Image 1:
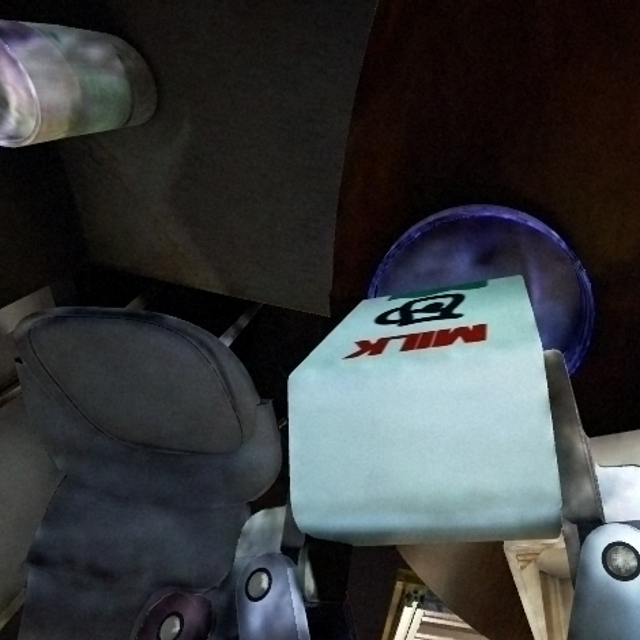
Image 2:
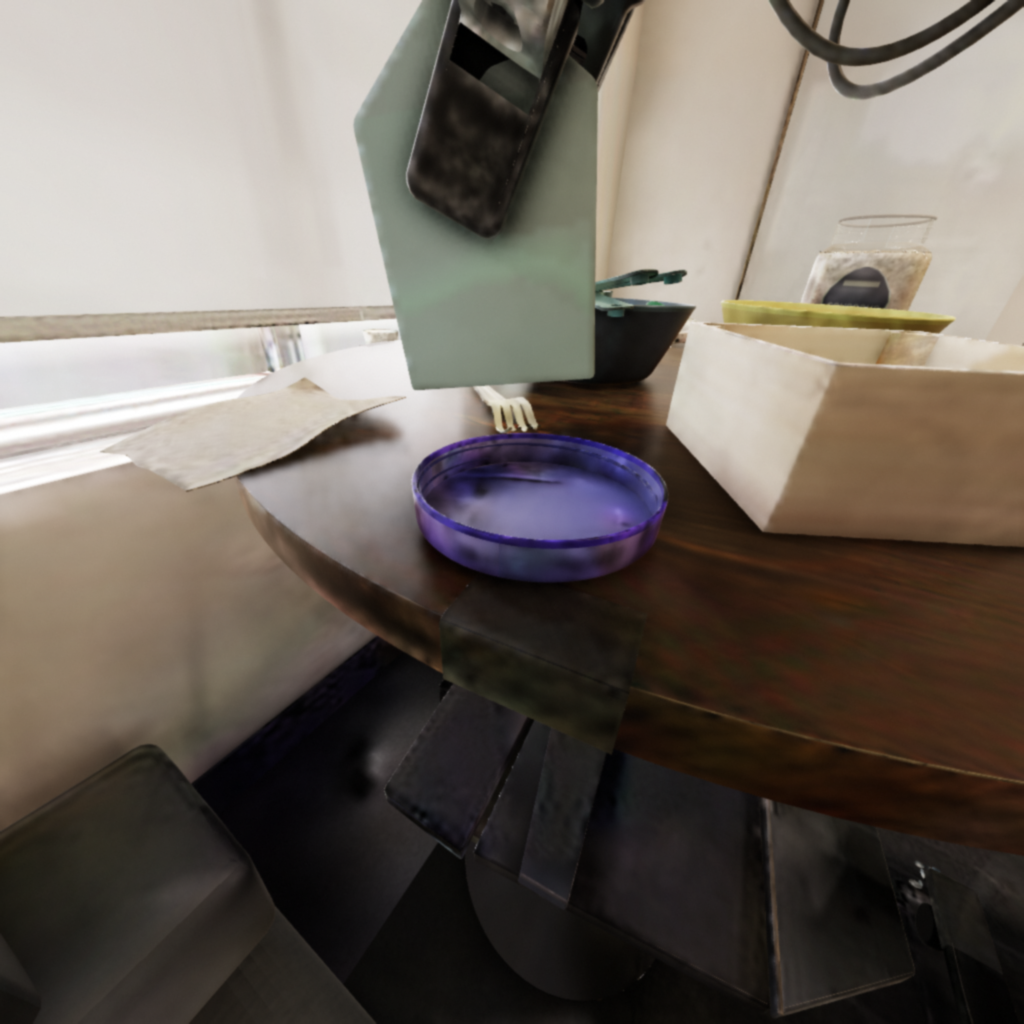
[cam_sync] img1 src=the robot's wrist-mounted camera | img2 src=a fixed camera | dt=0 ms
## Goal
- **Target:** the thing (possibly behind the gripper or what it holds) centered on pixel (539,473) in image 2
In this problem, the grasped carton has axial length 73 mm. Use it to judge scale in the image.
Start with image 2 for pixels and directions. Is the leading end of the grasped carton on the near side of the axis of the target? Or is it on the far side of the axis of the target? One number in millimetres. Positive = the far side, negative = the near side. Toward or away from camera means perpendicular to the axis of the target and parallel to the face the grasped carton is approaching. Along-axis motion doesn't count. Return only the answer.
-6
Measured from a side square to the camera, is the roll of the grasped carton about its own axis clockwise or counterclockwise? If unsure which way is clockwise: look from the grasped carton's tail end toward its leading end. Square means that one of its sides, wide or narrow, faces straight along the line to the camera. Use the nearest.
clockwise
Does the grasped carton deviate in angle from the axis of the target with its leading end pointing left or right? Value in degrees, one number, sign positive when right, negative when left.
+7
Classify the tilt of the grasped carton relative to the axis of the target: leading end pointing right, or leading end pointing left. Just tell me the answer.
right
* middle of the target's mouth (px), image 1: [477, 330]
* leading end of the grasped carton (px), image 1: [454, 360]
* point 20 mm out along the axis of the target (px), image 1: [477, 354]
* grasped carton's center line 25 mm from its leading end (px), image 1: [447, 396]
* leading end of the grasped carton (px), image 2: [513, 367]
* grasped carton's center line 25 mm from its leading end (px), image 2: [506, 277]
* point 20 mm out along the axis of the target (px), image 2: [543, 422]
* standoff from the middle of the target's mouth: 40 mm
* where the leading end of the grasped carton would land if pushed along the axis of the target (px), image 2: [509, 478]
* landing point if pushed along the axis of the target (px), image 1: [457, 309]
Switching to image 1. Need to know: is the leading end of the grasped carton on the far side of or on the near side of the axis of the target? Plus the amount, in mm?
near side, 9 mm
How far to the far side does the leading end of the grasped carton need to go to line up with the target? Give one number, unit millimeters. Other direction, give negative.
+9
